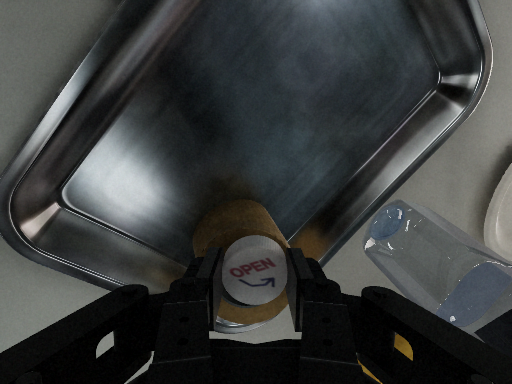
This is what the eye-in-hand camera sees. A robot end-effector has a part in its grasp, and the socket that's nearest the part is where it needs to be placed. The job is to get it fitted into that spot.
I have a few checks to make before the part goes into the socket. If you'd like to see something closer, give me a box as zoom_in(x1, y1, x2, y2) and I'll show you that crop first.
zoom_in(170, 160, 350, 340)
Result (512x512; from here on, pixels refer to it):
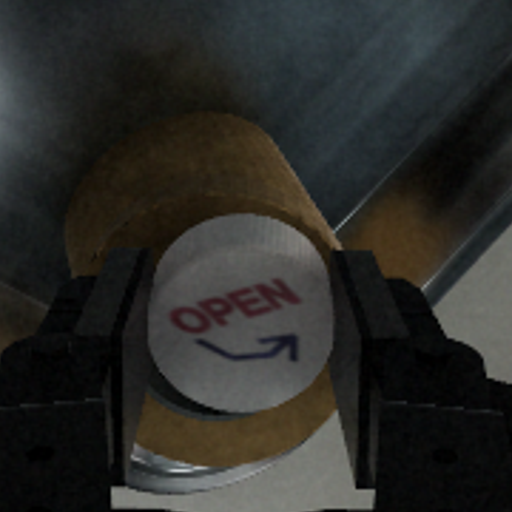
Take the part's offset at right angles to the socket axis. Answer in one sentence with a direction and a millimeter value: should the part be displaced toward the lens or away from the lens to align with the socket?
It should be displaced 13.3 mm away from the lens.
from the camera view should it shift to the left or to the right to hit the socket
to the left
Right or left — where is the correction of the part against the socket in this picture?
Left
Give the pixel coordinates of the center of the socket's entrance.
(217, 334)
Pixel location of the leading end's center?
(240, 295)
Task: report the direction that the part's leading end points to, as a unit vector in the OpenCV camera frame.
[0.01, -0.25, 0.97]
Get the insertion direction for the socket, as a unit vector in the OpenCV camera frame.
[-0.01, -0.17, 0.99]
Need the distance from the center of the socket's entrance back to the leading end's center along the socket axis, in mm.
12.8 mm
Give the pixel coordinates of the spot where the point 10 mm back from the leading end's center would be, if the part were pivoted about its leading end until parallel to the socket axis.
(241, 319)
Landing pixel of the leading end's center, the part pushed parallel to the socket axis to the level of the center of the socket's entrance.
(240, 269)
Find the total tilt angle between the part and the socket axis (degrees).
5 degrees
